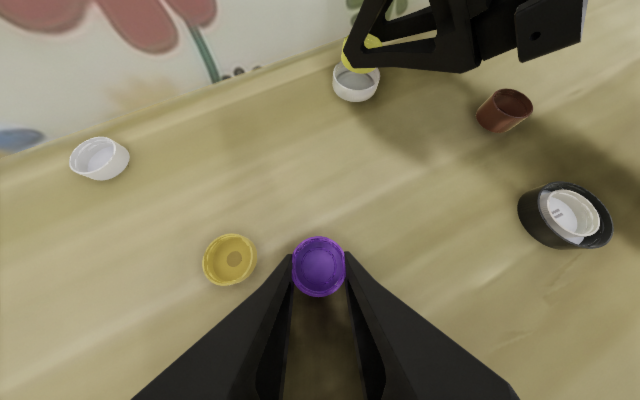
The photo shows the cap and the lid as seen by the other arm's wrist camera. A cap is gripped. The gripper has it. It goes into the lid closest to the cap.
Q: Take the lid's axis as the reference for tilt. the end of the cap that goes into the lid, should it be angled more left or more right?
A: right
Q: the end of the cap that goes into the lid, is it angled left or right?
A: left
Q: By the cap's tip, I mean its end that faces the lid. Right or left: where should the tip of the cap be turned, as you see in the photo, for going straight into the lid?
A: right
